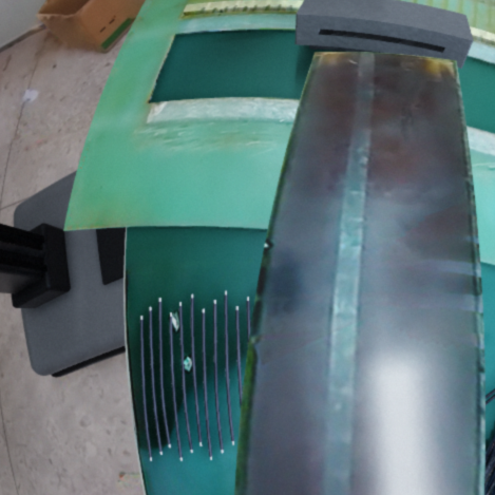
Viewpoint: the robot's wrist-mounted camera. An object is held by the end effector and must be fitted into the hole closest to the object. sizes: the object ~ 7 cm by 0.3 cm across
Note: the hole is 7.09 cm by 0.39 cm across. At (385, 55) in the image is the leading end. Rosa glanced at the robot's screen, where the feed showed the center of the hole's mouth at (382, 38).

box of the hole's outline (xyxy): [318, 29, 445, 52]
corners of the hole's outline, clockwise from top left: (318, 29), (445, 47), (443, 52), (318, 34)
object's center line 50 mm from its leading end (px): (381, 107)
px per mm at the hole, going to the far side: 1.4
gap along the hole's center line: 32.7 mm
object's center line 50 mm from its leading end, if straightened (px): (381, 104)
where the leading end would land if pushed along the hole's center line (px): (387, 31)
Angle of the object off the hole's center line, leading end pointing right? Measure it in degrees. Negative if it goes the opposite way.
0
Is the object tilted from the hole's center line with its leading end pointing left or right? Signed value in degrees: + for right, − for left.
0
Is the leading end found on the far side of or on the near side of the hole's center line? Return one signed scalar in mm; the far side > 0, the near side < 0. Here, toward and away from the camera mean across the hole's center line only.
-4.9
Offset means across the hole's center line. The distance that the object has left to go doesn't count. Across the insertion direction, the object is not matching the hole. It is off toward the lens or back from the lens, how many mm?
Toward the lens, 4.9 mm.
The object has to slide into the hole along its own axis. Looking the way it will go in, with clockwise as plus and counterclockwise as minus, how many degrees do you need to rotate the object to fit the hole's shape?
+6°
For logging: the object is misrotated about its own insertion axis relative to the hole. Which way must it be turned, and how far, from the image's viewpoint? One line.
clockwise 6 degrees
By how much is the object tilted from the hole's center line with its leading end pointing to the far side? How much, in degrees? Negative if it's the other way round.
-1
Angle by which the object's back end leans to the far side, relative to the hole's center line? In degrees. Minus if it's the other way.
+1
